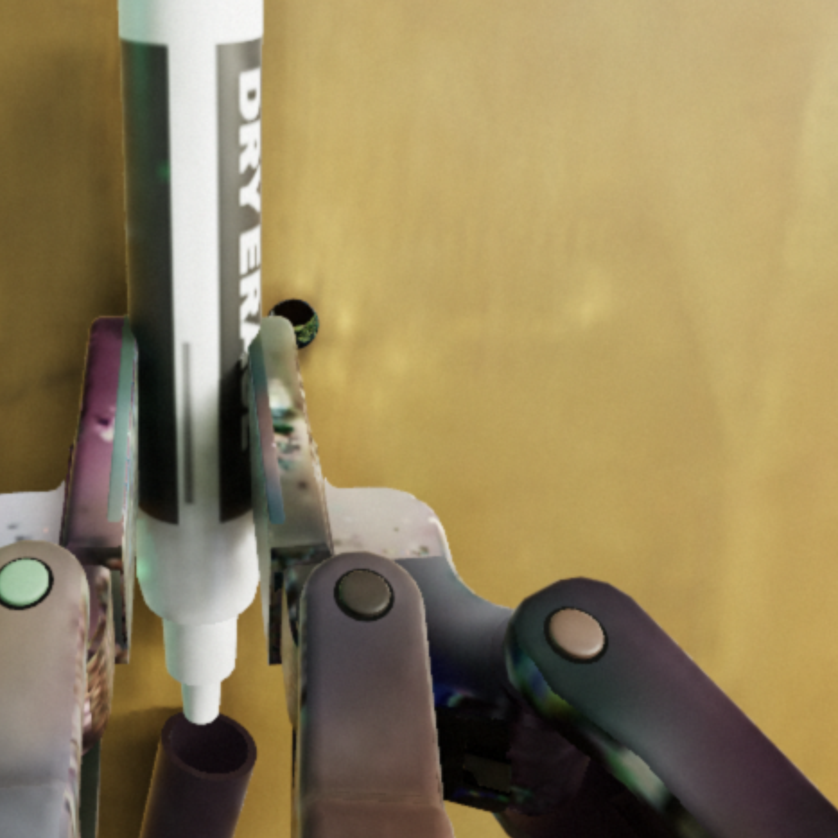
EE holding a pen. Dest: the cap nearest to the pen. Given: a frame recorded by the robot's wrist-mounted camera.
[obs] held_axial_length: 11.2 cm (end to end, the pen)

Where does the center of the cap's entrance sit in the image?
(209, 743)
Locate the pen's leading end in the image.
(201, 711)
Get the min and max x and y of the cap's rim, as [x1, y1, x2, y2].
[170, 715, 247, 773]
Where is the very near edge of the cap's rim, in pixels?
(202, 771)
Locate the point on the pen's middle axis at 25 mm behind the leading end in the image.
(198, 559)
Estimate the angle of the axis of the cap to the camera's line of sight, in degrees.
52
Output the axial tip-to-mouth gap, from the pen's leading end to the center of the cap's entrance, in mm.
5.8
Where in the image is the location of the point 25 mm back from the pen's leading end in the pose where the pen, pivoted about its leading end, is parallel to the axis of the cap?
(239, 555)
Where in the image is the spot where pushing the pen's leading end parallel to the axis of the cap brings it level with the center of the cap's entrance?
(192, 746)
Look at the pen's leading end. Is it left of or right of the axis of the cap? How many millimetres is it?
2.2 mm left
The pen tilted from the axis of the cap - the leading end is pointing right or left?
right
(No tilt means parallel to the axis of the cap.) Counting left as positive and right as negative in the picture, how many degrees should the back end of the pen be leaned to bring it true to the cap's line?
-12°
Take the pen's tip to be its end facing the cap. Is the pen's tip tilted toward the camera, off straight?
No.
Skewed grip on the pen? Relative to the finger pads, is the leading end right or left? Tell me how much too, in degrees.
0 degrees
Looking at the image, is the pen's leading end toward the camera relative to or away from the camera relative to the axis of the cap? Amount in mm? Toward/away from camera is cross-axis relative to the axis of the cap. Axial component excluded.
1.5 mm toward
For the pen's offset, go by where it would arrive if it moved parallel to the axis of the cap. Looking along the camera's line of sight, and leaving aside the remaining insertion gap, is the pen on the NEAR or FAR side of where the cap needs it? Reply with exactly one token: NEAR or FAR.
NEAR
